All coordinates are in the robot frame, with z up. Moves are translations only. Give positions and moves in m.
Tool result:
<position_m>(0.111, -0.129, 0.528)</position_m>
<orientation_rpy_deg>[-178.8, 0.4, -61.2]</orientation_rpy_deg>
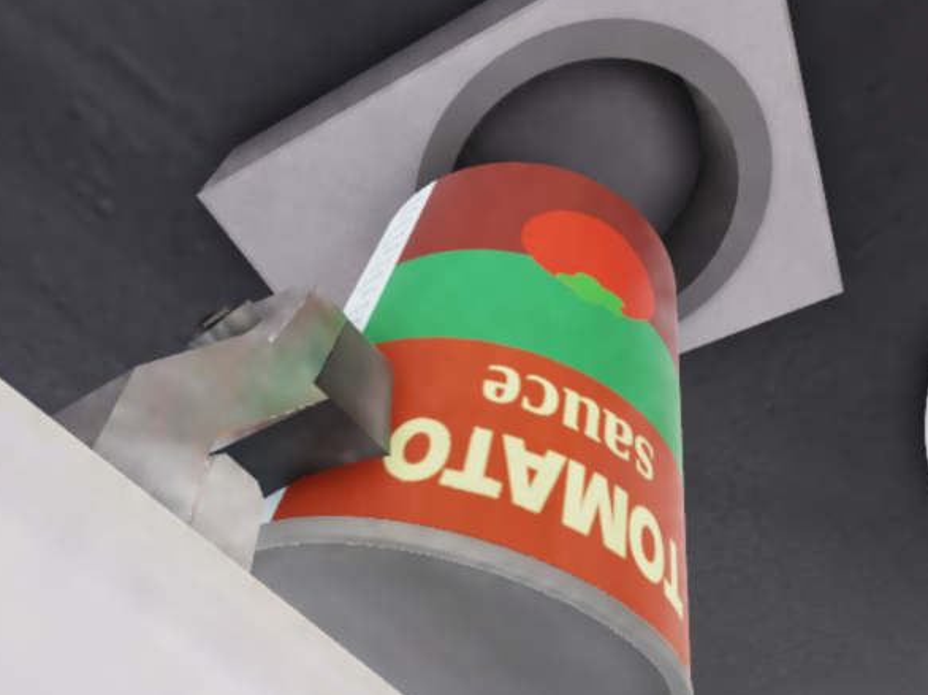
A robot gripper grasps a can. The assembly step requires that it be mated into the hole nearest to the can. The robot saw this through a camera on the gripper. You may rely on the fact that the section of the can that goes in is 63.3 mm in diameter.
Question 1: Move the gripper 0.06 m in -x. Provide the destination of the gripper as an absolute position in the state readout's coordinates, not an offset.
(0.051, -0.129, 0.528)
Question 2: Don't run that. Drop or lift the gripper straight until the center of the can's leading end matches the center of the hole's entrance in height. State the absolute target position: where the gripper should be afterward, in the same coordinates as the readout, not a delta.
(0.111, -0.129, 0.506)
